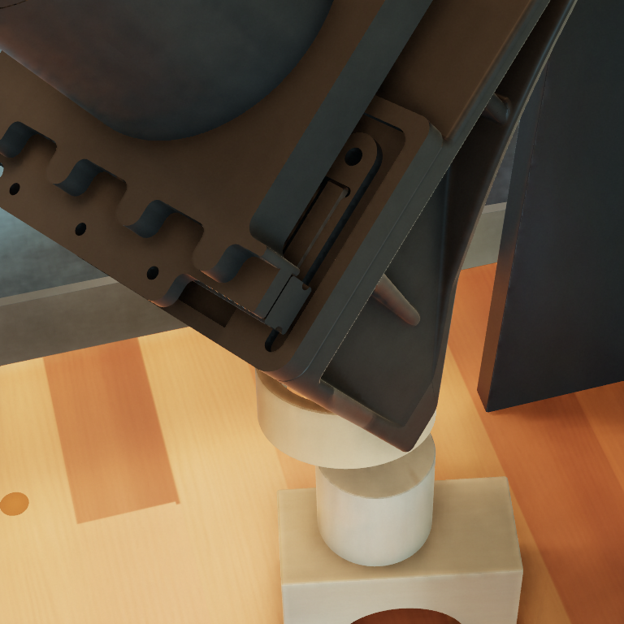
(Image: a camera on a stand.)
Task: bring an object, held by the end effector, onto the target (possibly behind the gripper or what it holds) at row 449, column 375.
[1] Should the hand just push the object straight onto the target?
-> Not yet. Tilt the object's top 12° toward the viewer, pivoting on its leading end. Shift the object 0.7 cm to the right and 0.7 cm away from the viewer. Then push it straight on.
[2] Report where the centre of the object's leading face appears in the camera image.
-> (346, 412)
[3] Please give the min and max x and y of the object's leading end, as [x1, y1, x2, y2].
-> [258, 359, 436, 469]
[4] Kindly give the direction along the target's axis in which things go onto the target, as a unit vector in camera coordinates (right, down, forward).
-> [0.03, 0.68, 0.73]
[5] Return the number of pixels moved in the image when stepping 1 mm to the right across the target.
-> 4.2
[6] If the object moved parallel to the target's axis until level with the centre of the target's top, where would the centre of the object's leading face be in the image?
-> (347, 472)
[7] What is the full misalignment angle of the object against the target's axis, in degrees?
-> 12°
